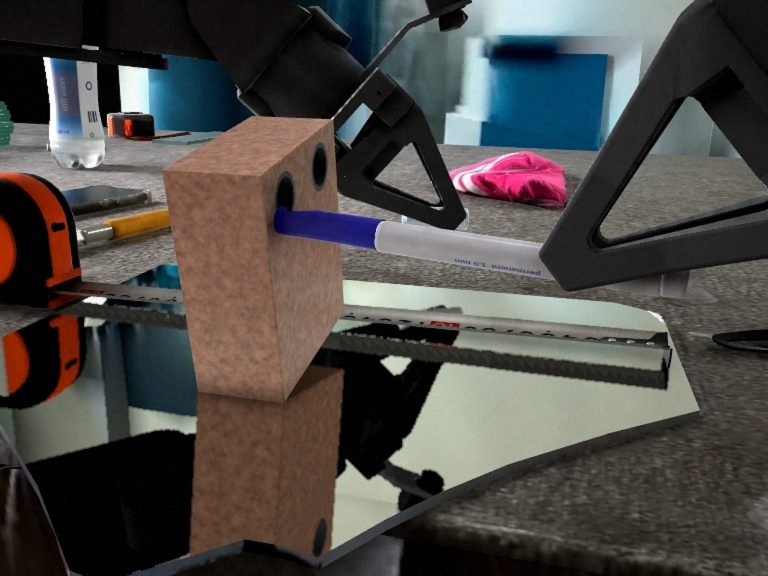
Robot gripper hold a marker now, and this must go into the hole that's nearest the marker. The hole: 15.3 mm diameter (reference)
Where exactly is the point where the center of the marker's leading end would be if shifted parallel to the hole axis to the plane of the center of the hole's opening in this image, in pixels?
[278, 219]
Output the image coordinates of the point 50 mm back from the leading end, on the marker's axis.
[414, 239]
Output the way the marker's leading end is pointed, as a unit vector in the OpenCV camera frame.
[-0.91, -0.16, 0.37]
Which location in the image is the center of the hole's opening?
[285, 198]
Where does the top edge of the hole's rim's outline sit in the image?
[286, 176]
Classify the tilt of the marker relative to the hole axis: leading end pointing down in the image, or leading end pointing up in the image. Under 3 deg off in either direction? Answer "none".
Up
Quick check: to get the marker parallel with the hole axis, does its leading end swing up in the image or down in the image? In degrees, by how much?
Down, 4 deg
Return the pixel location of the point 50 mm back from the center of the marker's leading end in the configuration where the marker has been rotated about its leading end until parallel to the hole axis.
[421, 230]
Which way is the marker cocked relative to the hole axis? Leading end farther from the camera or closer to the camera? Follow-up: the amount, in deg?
Farther, 8 deg
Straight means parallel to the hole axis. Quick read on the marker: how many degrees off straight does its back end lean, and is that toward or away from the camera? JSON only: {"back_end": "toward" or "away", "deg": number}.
{"back_end": "toward", "deg": 8}
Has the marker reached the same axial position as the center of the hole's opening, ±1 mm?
Yes
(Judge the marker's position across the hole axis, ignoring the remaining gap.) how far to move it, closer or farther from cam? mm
farther, 5.1 mm
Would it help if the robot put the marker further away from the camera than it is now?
Yes
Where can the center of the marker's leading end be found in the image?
[281, 219]
